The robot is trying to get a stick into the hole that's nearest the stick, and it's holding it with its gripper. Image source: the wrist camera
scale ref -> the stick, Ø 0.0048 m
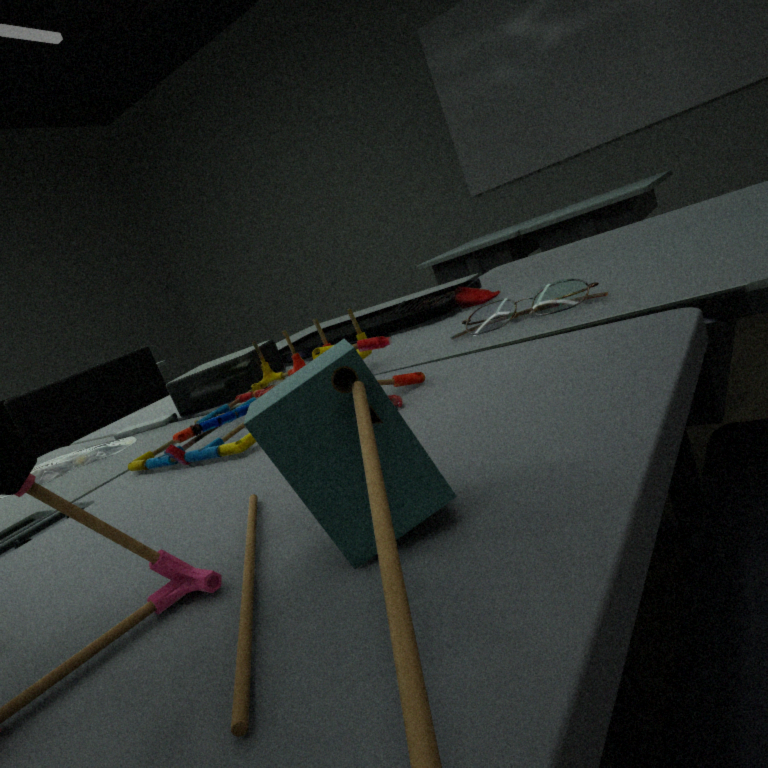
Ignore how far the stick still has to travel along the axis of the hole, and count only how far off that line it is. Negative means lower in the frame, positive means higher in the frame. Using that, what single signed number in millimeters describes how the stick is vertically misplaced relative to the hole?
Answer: -2.5 mm
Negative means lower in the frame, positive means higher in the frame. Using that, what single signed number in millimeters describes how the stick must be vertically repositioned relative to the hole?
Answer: +2.5 mm
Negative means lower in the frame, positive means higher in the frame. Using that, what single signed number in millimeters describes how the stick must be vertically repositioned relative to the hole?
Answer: +2.5 mm
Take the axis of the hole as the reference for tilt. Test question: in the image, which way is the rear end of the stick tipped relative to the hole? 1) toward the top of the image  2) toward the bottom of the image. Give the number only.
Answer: 2
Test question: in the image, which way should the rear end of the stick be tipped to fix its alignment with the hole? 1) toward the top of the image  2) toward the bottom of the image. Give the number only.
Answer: 1
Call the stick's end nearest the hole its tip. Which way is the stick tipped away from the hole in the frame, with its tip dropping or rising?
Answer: rising
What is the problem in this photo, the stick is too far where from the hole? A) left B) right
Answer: B
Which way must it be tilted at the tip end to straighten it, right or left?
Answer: left
